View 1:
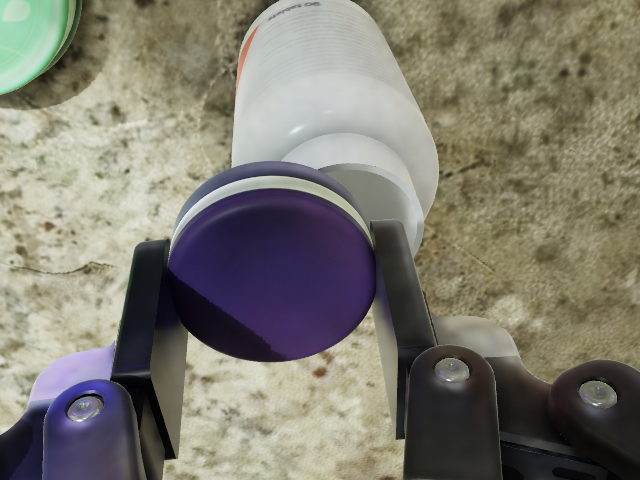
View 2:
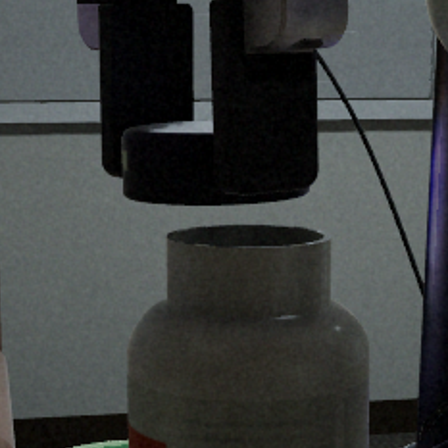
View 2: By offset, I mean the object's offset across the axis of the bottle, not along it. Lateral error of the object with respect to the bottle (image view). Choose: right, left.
Left
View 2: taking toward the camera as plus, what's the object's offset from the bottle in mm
-14.5 mm
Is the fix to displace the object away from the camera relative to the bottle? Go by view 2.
No
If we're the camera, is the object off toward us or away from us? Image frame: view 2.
away from us
